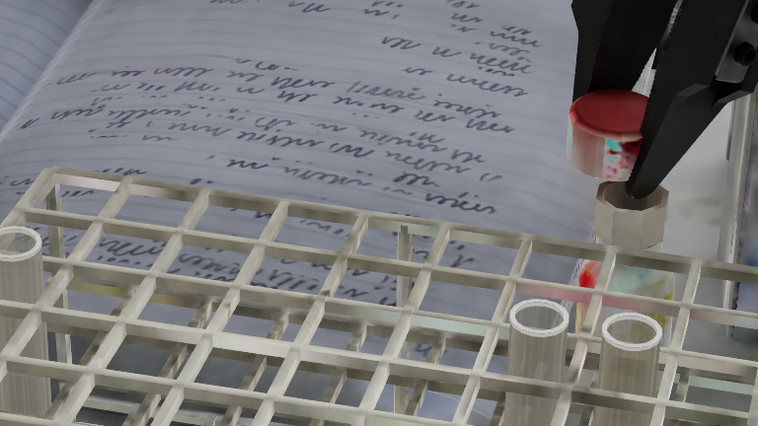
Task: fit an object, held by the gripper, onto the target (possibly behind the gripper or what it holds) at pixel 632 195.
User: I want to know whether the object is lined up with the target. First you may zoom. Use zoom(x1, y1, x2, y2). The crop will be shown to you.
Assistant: zoom(510, 90, 690, 270)
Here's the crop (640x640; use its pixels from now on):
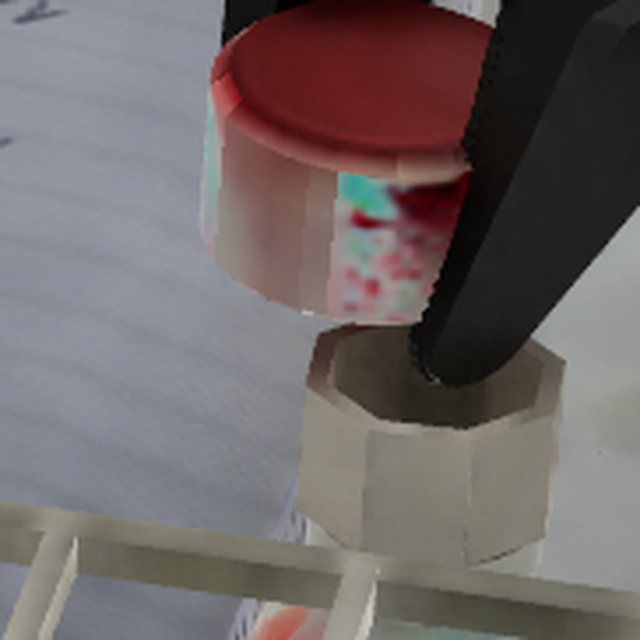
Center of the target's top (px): (435, 373)
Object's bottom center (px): (368, 239)
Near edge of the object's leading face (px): (361, 329)
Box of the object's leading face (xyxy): [198, 153, 538, 329]
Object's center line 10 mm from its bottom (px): (380, 112)
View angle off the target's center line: 59 deg
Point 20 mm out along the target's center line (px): (453, 112)
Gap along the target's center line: 5.1 mm
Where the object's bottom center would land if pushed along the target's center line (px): (364, 304)
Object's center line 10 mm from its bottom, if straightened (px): (377, 110)

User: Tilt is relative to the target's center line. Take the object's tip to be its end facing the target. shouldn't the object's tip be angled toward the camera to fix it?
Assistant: yes

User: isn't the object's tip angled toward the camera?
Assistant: no

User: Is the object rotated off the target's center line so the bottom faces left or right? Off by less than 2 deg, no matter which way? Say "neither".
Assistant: neither

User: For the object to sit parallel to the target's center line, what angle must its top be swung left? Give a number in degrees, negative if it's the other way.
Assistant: 1

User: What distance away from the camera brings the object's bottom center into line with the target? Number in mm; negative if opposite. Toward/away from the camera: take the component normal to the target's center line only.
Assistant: -8.6
